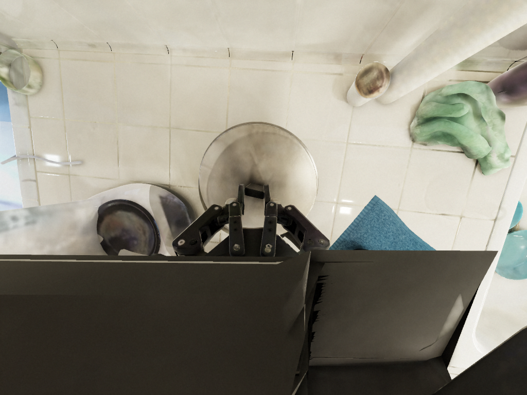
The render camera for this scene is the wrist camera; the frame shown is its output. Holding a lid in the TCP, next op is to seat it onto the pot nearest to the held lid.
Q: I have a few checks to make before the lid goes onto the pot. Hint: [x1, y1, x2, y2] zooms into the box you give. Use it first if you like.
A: [180, 80, 380, 280]
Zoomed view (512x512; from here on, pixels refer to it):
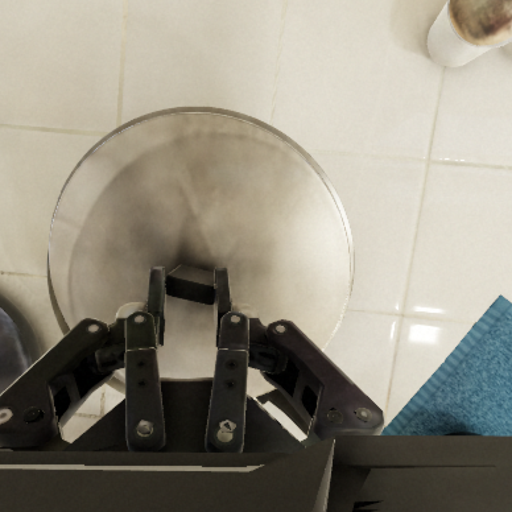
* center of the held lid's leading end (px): (198, 271)
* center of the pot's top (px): (179, 277)
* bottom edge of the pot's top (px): (181, 410)
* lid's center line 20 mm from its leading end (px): (194, 281)
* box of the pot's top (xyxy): [46, 132, 319, 409]
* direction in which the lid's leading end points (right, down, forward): [0.07, -0.32, 0.95]
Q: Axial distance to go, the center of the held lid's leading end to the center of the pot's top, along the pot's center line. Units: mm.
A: Unclear when looking along the axis: about 12 to 40 mm. A look from the side would help.
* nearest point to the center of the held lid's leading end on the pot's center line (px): (174, 280)
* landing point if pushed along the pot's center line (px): (201, 269)
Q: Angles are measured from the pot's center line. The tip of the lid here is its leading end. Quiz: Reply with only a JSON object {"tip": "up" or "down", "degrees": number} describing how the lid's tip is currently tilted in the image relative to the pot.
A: {"tip": "up", "degrees": 10}
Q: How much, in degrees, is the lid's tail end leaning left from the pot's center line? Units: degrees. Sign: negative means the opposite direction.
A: 0
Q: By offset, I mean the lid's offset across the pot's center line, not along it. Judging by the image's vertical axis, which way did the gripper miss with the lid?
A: Up
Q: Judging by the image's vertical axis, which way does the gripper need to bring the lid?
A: Down
